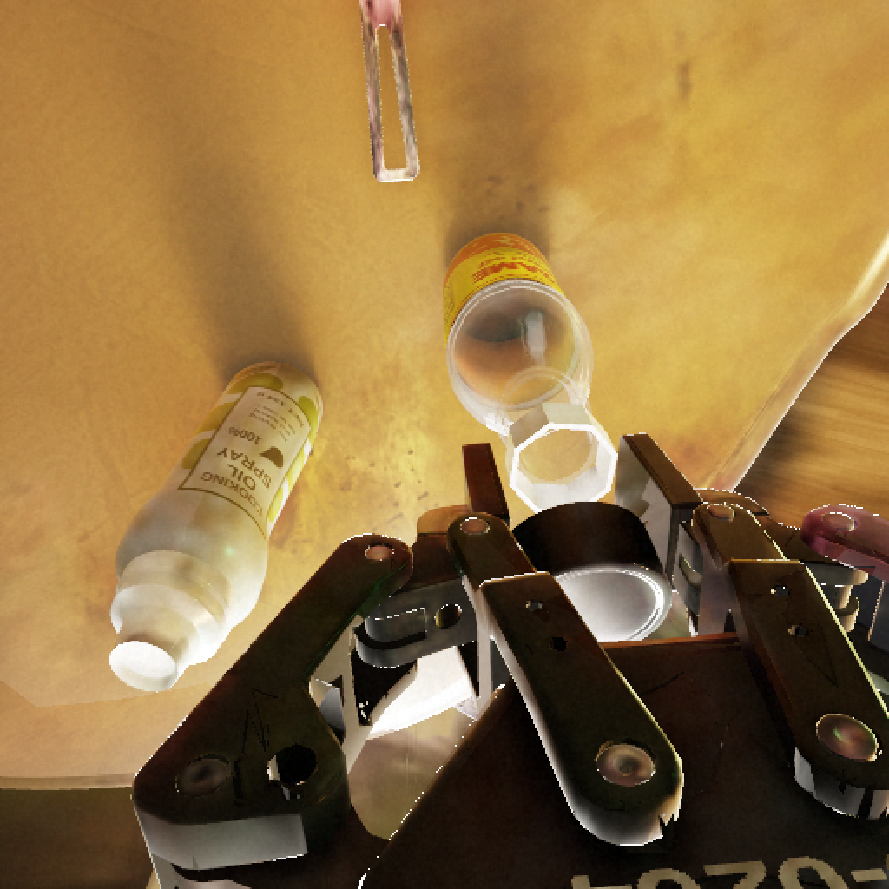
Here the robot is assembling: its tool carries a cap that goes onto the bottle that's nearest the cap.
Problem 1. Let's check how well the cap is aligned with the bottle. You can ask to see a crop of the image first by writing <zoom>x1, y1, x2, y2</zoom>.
<zoom>380, 370, 670, 660</zoom>
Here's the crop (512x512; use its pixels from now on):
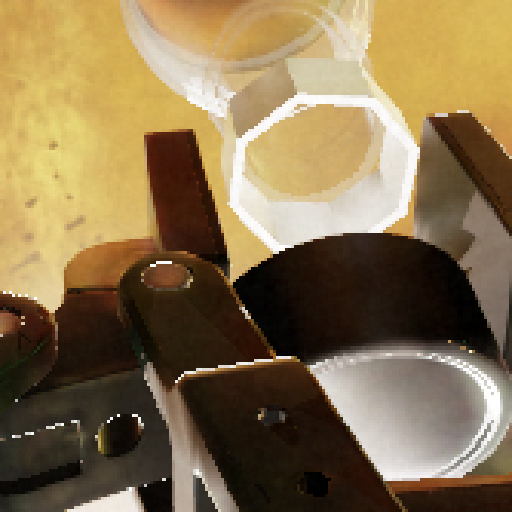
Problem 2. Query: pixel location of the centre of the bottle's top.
[323, 177]
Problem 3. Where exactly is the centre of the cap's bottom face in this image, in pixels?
[336, 322]
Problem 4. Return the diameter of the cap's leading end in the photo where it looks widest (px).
275
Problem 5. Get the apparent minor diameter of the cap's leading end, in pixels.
168
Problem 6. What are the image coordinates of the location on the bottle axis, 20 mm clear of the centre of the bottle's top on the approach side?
[348, 247]
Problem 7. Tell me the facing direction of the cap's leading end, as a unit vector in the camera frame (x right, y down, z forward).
[-0.08, -0.66, 0.74]
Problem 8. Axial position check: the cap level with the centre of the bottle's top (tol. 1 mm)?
No
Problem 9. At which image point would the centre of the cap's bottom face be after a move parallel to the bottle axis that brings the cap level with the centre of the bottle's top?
[293, 183]
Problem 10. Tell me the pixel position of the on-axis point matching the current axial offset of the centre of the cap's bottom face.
[372, 315]
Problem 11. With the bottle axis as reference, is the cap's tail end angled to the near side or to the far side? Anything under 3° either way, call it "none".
Far side
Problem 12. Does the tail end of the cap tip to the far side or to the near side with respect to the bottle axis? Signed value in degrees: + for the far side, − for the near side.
+15
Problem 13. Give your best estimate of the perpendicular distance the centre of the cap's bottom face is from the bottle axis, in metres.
0.0047
